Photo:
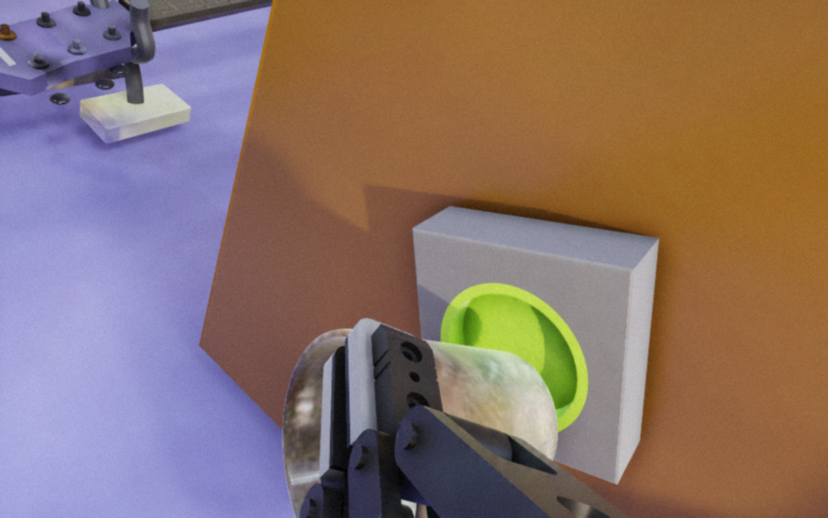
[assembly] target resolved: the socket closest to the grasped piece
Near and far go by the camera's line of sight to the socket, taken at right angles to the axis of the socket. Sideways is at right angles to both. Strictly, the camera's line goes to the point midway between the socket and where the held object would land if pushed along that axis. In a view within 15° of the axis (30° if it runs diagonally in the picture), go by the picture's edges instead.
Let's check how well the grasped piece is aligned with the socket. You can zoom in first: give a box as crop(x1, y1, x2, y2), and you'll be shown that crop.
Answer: crop(390, 118, 790, 518)
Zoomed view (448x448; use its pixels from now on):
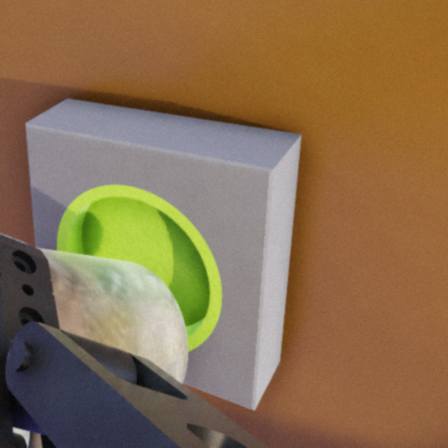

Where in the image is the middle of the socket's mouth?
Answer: [133, 273]

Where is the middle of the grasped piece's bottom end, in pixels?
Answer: [130, 338]

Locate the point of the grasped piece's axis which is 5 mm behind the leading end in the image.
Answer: [120, 340]

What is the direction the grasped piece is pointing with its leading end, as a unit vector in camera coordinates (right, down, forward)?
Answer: [0.75, 0.01, 0.66]

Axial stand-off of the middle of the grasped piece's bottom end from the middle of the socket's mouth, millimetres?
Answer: 15.4 mm

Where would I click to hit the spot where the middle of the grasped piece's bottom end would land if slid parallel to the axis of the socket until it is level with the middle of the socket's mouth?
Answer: [150, 314]

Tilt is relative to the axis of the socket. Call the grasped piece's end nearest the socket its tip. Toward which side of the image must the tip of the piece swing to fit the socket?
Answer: Left

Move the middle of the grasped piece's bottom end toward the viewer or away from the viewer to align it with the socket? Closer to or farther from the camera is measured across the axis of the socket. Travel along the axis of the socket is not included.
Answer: Toward

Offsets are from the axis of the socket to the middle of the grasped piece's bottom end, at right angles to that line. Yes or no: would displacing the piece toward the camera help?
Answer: Yes

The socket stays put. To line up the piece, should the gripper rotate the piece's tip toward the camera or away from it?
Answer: Rotate the tip 9° toward the camera.
